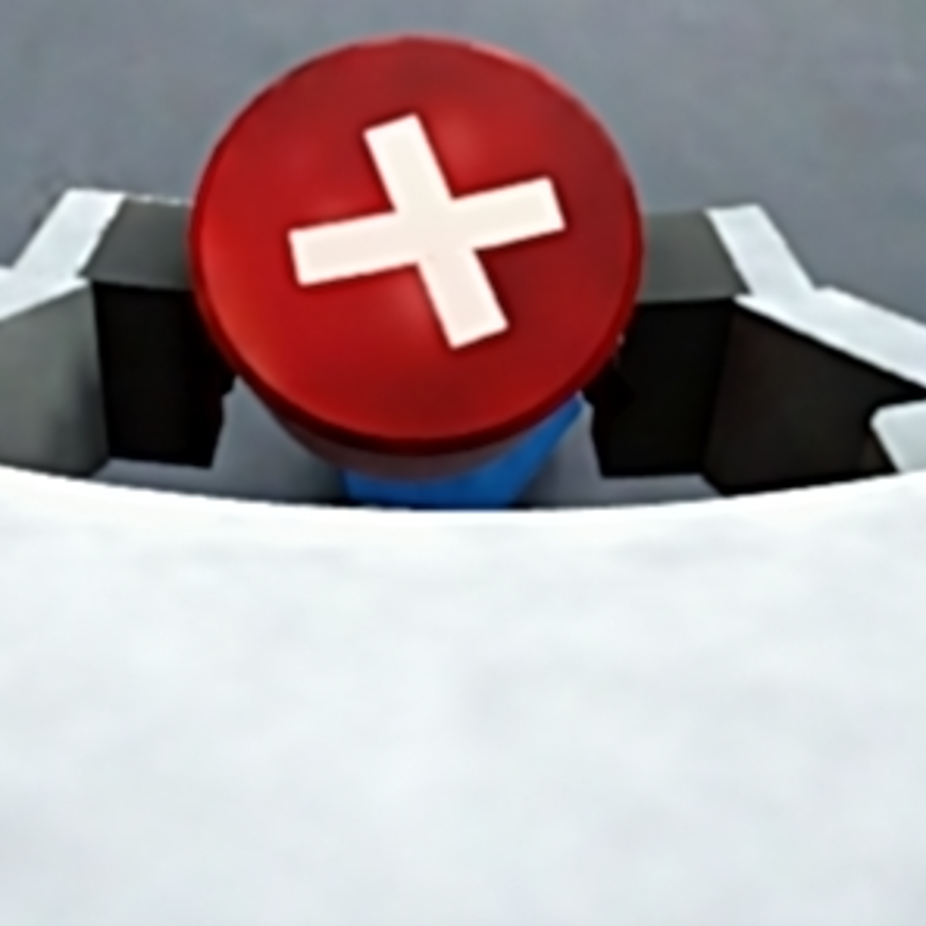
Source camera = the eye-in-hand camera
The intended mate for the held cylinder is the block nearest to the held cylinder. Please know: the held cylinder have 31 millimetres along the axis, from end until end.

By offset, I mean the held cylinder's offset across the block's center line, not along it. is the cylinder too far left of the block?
yes
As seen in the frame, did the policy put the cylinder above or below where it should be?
Above
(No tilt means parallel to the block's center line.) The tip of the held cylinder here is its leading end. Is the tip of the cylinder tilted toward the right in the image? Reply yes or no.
no
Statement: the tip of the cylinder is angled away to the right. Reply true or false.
false
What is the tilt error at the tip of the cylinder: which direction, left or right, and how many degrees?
Left, 4°
